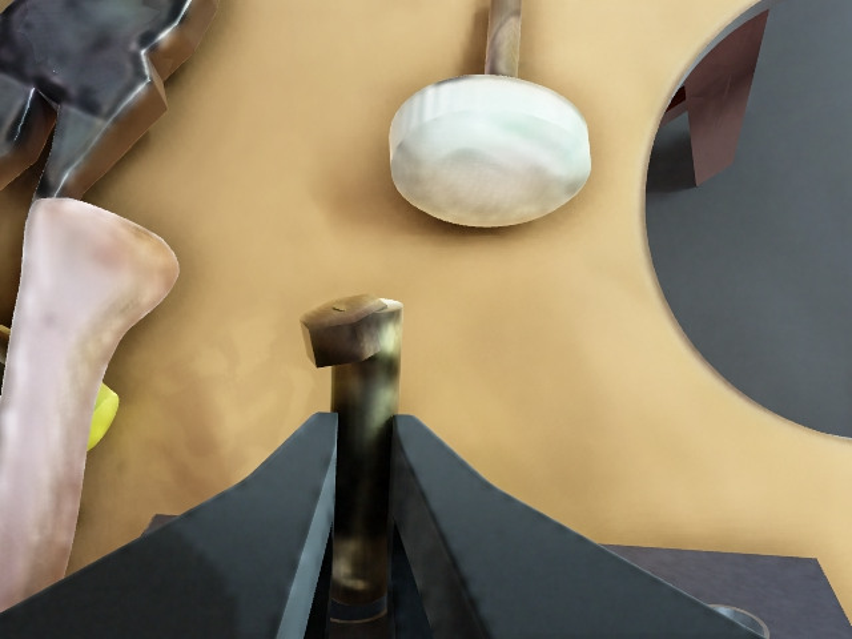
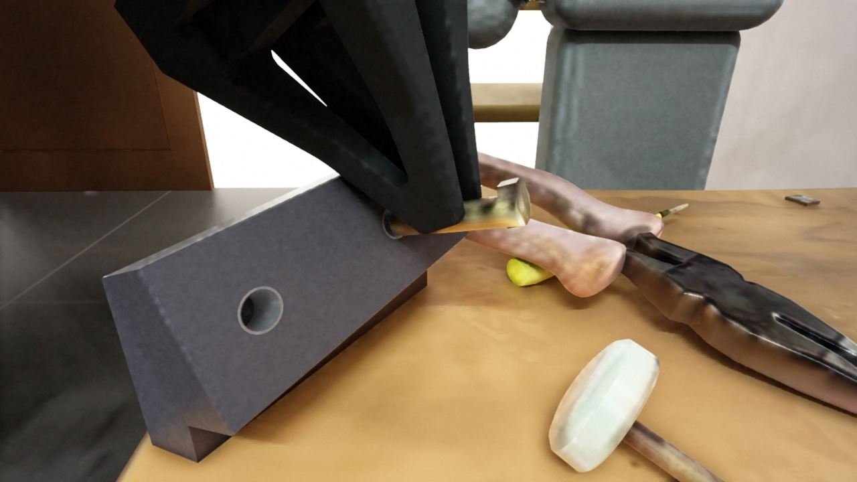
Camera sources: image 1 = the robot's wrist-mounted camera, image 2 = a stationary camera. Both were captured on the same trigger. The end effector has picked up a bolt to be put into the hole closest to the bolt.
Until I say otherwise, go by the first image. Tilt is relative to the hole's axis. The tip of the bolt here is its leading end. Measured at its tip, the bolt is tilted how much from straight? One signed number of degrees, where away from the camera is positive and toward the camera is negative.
-4.6°
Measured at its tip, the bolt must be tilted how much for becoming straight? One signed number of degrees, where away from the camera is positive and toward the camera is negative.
+4.6°
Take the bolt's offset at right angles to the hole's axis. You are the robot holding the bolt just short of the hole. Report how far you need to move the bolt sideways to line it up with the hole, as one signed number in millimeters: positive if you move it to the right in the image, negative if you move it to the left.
-0.7 mm
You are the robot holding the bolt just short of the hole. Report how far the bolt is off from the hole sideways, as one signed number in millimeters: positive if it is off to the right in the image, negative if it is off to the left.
+0.7 mm
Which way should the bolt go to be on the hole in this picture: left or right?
left
